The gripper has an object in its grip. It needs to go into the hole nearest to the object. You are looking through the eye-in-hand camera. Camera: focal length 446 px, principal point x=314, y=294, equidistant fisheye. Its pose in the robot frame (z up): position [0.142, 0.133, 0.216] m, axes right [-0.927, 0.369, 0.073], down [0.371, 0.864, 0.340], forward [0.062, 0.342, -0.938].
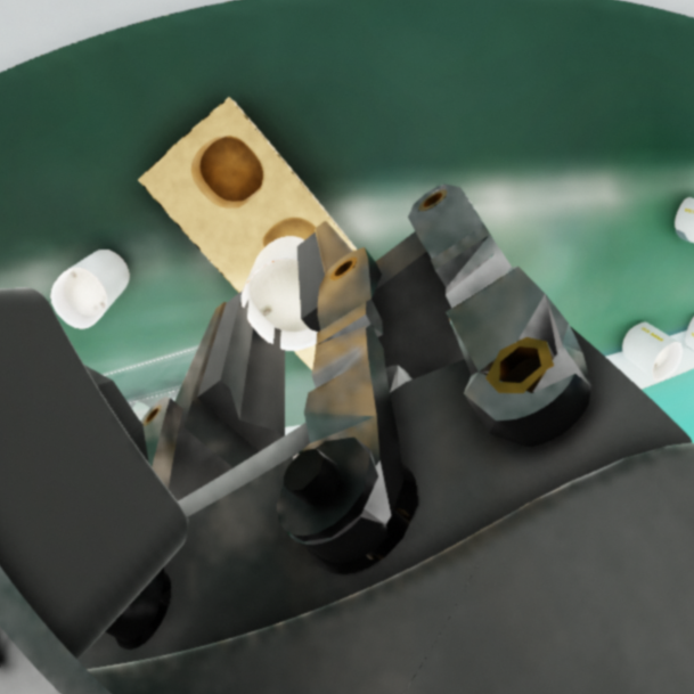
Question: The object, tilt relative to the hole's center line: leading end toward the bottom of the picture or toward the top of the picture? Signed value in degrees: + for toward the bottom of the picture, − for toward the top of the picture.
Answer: 1
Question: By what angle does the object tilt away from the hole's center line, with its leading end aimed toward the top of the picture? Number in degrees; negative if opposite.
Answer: -1
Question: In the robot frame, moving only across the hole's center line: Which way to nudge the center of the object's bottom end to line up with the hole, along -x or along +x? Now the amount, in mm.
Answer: -x, 2.2 mm
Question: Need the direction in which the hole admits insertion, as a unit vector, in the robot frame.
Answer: [0.00, 0.00, -1.00]
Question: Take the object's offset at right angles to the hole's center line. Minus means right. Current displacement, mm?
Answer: 2.2 mm
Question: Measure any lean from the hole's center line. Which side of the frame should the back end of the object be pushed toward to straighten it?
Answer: Right
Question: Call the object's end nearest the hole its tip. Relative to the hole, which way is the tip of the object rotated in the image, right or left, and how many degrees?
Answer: Right, 3 degrees
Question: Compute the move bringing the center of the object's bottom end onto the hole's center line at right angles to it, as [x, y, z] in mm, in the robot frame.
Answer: [-2.2, 0.3, 0.0]
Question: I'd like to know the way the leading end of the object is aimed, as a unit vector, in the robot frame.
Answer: [-0.03, 0.04, -1.00]
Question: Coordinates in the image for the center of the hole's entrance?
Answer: x=296, y=252
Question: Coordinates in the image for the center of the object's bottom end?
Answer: x=293, y=274
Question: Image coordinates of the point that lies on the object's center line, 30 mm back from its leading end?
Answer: x=291, y=301
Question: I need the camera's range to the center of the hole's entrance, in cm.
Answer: 19.8 cm
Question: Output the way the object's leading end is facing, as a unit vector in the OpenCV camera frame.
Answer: [-0.03, -0.32, 0.95]
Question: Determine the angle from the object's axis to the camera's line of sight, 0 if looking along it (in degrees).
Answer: 16 degrees
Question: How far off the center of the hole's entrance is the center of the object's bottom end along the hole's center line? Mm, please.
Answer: Hard to tell from nearly end-on: probably 17 to 38 mm. A look from the side would help.
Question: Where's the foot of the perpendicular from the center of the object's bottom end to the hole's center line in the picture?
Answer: x=299, y=273
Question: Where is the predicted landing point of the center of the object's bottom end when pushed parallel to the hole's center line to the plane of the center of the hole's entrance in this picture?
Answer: x=291, y=254
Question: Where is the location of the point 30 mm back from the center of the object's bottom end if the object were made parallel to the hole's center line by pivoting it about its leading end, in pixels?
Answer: x=295, y=303
